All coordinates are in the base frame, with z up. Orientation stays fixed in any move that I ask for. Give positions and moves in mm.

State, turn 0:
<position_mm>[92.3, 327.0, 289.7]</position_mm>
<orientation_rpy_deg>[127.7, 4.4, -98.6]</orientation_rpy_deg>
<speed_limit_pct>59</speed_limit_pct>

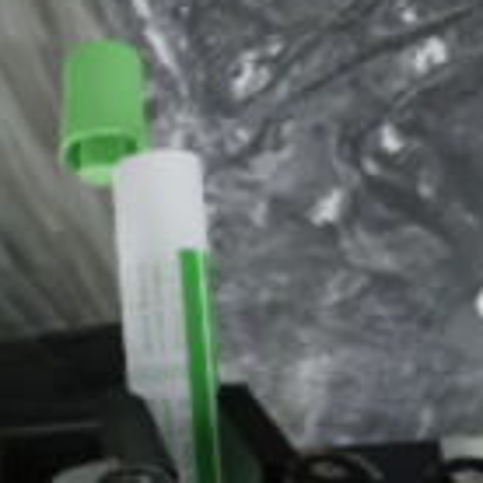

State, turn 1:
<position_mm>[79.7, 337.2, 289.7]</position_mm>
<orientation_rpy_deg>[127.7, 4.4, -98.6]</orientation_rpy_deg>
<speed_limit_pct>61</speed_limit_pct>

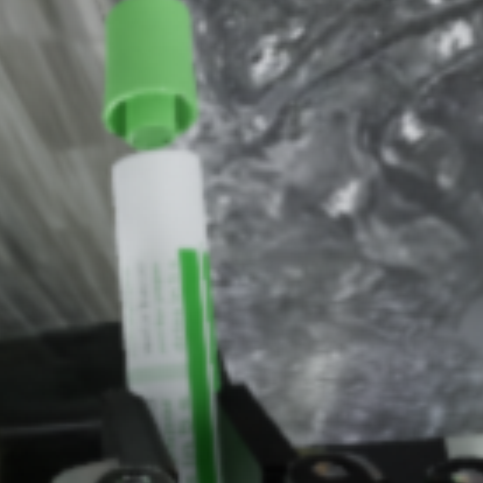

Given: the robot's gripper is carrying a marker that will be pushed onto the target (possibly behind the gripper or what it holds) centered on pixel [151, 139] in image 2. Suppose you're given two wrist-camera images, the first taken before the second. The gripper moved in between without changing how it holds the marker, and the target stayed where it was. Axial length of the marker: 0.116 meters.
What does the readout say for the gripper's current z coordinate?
289.7 mm
